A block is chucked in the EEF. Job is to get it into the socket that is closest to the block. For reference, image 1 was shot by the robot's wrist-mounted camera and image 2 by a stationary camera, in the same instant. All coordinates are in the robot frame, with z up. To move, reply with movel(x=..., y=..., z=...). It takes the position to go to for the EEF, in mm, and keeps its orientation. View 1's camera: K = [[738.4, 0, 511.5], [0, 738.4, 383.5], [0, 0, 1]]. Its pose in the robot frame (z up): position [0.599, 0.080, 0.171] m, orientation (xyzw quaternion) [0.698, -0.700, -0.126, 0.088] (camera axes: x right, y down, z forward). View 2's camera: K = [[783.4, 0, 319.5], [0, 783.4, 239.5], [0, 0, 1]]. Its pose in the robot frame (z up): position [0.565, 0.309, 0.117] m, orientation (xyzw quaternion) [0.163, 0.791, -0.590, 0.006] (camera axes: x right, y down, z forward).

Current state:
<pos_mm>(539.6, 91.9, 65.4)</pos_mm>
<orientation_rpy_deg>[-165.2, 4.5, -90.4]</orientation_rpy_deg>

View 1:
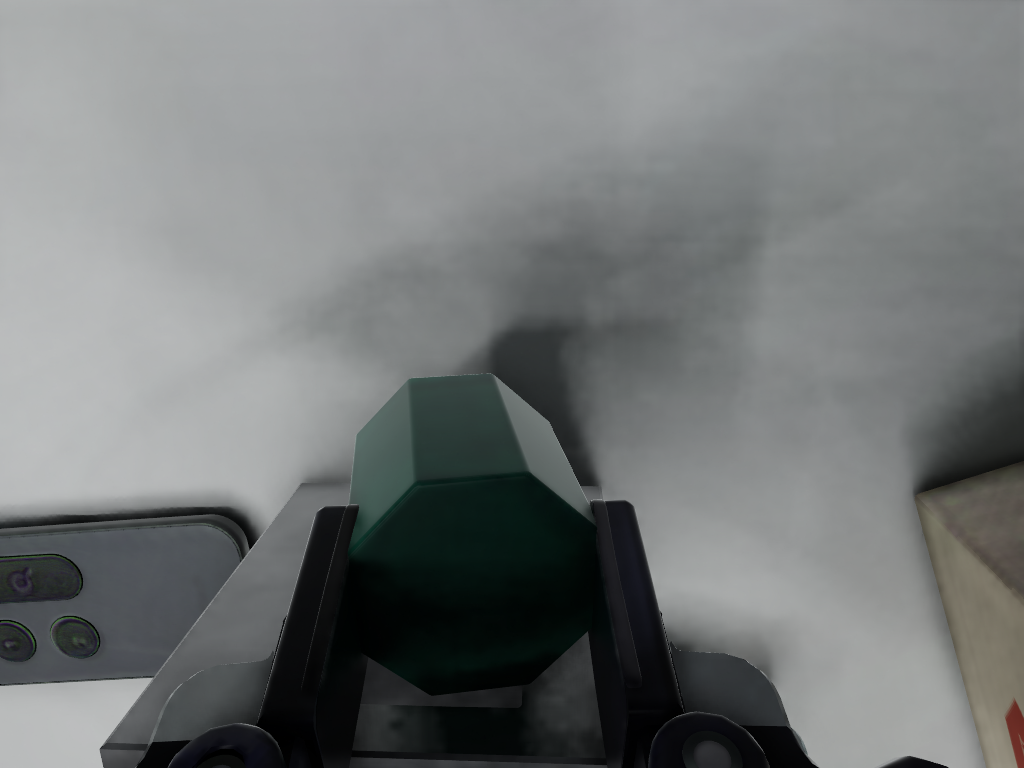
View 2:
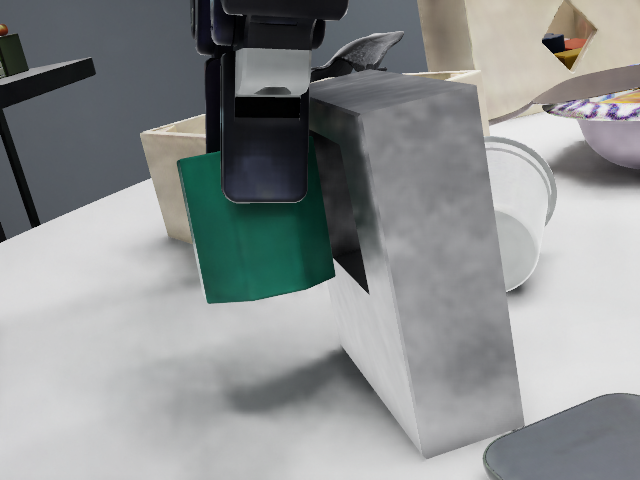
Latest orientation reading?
[-165.2, 4.5, -90.4]
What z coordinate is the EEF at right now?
65.4
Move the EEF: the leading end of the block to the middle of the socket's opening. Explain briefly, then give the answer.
Now at (539.6, 91.9, 65.4)
Move by (-2.6, 9.0, 1.1)
x: 539.6 - 2.6 = 537.0
y: 91.9 + 9.0 = 100.9
z: 65.4 + 1.1 = 66.5
Answer: movel(x=537.0, y=100.9, z=66.5)
